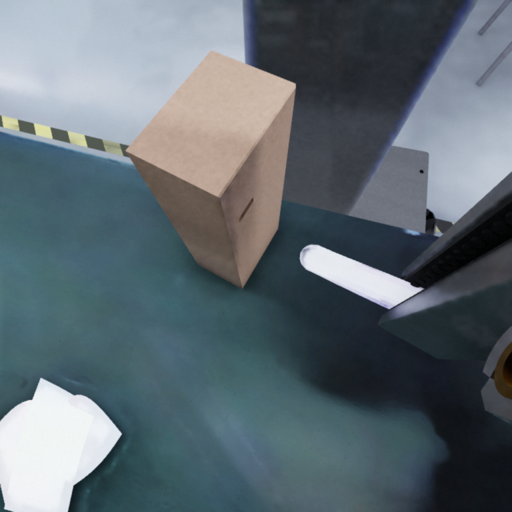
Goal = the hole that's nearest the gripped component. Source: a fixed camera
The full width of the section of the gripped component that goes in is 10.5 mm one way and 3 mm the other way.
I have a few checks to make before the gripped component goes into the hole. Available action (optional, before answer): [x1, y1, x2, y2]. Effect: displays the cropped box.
[220, 150, 410, 340]
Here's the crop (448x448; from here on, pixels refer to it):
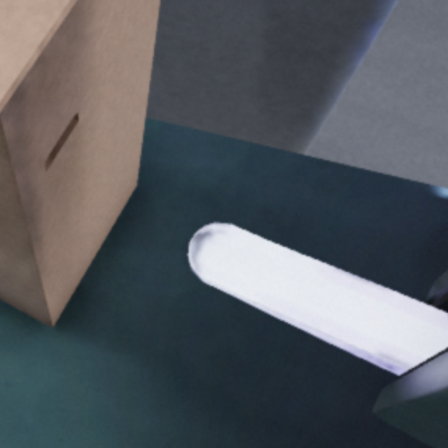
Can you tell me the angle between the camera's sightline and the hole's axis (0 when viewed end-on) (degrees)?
74.1°
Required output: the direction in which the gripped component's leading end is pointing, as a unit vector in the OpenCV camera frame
[-0.85, -0.41, 0.33]
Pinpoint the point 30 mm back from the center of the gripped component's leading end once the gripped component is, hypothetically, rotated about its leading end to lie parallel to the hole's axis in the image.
(362, 327)
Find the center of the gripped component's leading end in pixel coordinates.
(192, 240)
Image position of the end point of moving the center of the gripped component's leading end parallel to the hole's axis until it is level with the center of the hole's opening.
(49, 168)
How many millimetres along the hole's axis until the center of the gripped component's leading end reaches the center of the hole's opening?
27.5 mm
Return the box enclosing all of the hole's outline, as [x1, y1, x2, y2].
[45, 112, 78, 172]
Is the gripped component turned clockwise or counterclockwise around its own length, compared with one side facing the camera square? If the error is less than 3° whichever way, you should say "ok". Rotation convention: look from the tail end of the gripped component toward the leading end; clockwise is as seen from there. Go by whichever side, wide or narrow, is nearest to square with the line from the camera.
clockwise
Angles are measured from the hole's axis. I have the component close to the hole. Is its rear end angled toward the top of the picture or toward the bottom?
Top
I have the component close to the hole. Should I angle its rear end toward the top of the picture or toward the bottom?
Bottom
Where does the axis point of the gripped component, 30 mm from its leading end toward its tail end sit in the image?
(370, 320)
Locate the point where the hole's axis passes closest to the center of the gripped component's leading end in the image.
(206, 212)
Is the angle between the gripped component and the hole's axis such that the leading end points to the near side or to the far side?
far side
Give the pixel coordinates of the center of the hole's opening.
(62, 140)
